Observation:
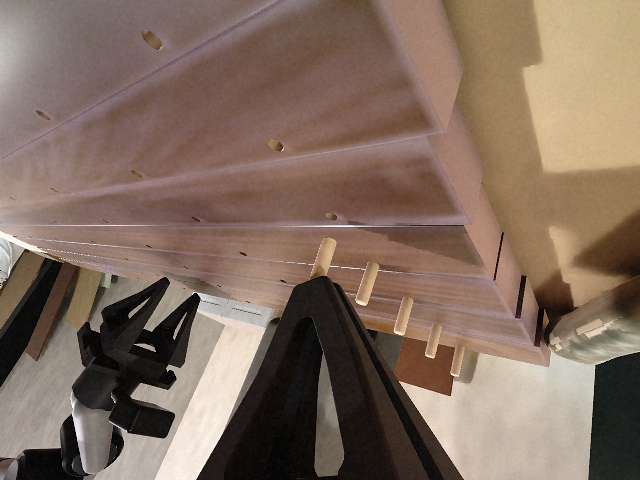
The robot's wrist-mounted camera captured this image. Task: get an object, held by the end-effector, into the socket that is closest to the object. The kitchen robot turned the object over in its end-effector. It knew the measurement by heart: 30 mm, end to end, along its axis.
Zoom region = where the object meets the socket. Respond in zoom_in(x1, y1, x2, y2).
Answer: zoom_in(270, 180, 370, 280)
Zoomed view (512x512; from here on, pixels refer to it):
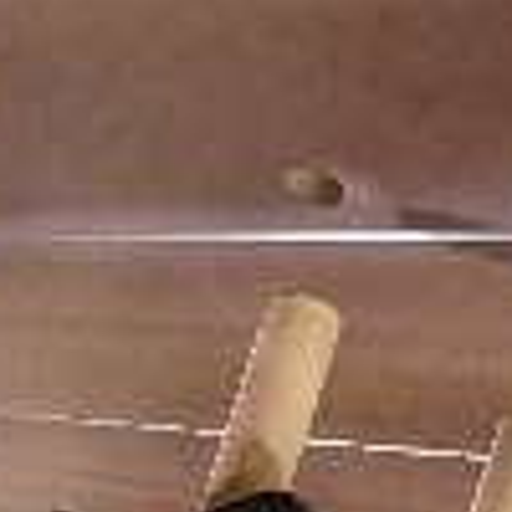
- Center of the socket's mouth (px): [317, 188]
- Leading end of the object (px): [307, 306]
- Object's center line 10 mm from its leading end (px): [267, 429]
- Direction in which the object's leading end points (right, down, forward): [0.31, -0.90, 0.32]
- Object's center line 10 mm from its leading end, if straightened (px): [262, 425]
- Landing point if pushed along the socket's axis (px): [344, 210]
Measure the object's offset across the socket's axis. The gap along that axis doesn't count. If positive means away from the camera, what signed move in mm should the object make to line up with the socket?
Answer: -2.0 mm
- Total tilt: 4°
